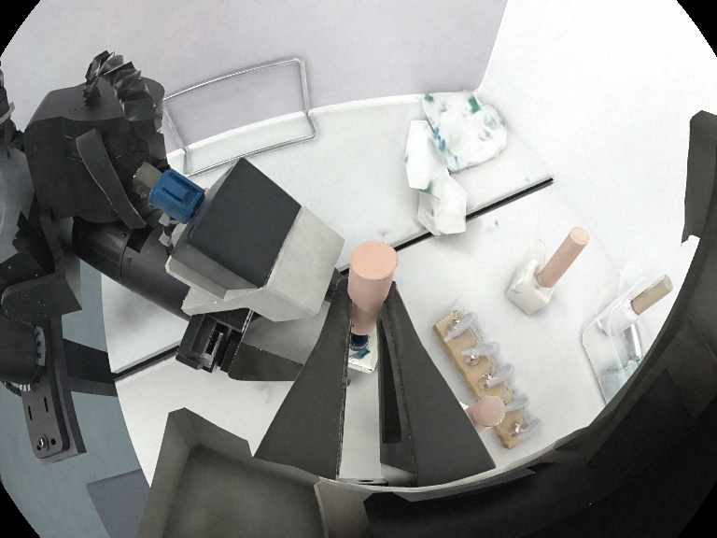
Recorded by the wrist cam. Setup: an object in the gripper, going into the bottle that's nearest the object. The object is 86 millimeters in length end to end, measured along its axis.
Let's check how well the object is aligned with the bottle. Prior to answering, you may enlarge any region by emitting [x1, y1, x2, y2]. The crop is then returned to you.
[310, 300, 410, 400]
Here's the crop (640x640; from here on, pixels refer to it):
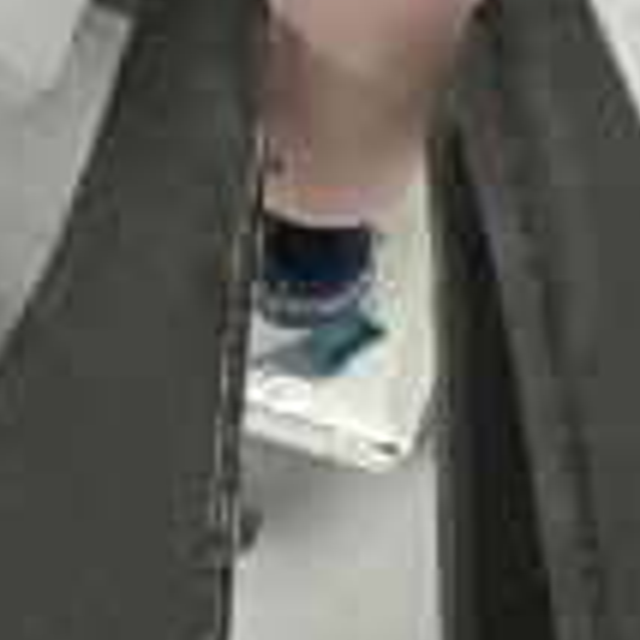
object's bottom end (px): [313, 207]
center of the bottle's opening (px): [310, 235]
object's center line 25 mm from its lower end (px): [331, 126]
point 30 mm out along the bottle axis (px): [326, 158]
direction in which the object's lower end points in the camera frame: [-0.05, 0.45, 0.89]
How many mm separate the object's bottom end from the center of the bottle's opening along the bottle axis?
Can't tell exactly when looking along the axis: about 0 to 16 mm. A look from the side would help.
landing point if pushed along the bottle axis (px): [312, 212]
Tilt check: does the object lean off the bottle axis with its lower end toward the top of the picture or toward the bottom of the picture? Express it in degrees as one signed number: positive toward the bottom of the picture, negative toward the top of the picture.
2.4
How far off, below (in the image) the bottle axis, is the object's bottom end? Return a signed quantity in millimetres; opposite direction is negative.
-2.1
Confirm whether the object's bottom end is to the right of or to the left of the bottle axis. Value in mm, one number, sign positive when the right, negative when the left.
0.2
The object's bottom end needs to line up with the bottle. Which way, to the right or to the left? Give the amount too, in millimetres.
0.2 mm left
